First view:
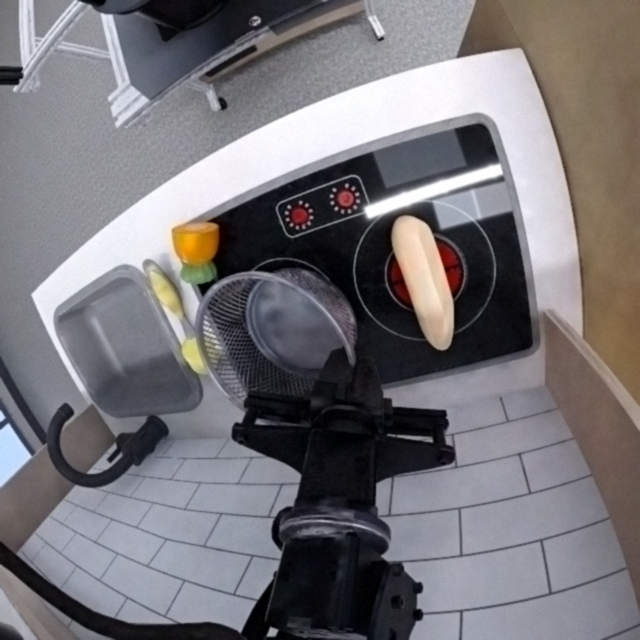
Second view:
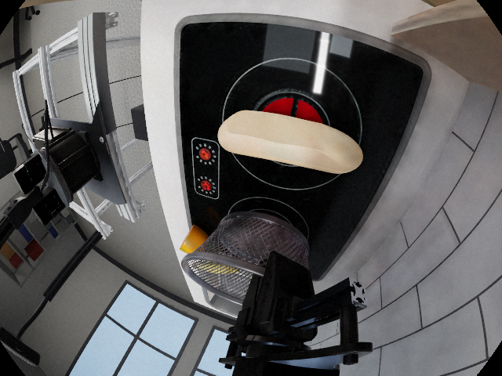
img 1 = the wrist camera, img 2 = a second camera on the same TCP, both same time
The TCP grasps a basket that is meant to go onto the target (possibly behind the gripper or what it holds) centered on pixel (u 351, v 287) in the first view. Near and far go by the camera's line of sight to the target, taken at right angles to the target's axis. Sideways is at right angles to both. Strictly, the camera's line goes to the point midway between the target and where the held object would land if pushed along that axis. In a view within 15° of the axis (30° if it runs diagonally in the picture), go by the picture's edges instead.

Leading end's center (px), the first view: [300, 324]
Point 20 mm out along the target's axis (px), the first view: [347, 296]
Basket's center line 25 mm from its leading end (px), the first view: [285, 340]
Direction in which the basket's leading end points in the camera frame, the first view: [0.35, -0.43, 0.83]
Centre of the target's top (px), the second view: [270, 187]
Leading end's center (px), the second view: [262, 241]
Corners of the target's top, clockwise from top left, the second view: [179, 24], [427, 69], [317, 280], [194, 242]
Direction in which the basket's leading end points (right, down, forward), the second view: [0.32, -0.67, 0.67]
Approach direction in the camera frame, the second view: [0.30, -0.57, 0.76]
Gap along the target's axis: 32 mm
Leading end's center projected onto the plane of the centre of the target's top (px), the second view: [271, 217]
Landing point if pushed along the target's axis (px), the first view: [311, 307]

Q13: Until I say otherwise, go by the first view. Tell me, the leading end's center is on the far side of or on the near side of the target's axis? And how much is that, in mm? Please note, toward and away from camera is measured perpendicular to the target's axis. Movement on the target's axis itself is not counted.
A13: 32 mm to the far side

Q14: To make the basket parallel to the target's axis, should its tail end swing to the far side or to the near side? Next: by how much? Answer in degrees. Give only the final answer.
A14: 6° to the near side

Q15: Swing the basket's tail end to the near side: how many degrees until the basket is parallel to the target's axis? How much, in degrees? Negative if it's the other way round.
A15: +6

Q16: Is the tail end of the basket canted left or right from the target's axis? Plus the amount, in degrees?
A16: 5° left
